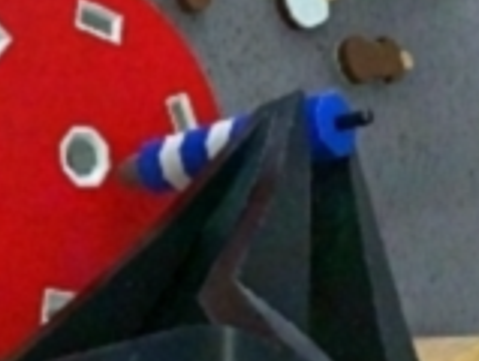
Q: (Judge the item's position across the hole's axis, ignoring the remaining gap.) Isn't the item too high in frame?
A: No
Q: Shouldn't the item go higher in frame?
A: Yes
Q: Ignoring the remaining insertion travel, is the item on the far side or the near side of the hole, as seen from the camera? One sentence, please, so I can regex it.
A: It is on the far side.
